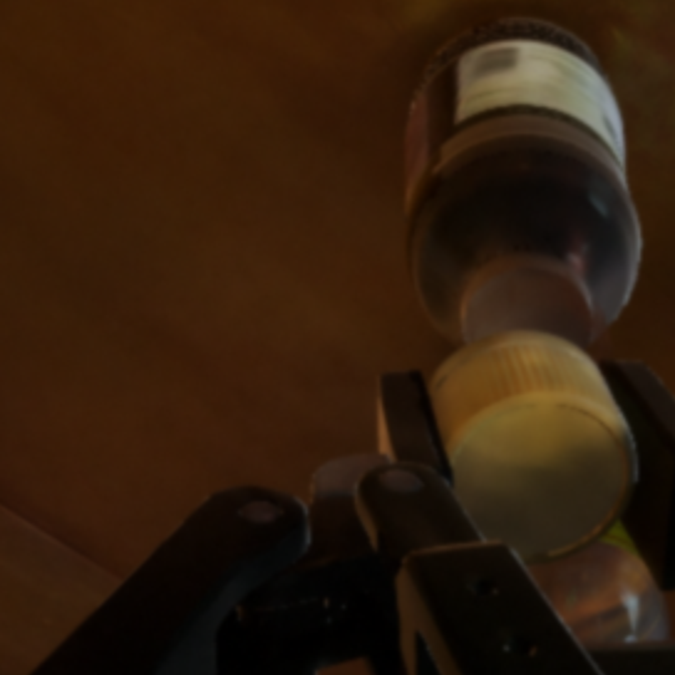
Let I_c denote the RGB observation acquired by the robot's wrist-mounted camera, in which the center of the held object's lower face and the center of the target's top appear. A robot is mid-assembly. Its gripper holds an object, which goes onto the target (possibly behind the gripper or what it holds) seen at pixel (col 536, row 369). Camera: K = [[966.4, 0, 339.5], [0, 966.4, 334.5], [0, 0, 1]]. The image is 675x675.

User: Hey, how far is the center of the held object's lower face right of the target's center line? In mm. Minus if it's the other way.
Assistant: -4.8

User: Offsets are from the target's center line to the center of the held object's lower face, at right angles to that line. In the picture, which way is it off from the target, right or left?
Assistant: left

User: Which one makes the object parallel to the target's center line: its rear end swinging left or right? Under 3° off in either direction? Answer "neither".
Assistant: Left

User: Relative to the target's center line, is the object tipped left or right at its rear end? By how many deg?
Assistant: Right, 9°
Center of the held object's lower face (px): (512, 418)
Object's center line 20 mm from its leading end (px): (536, 485)
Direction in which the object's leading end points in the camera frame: [-0.02, -0.44, 0.90]
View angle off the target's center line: 28°
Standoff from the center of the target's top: 14.4 mm
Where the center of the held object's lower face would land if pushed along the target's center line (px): (510, 378)
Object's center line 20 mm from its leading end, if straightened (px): (516, 485)
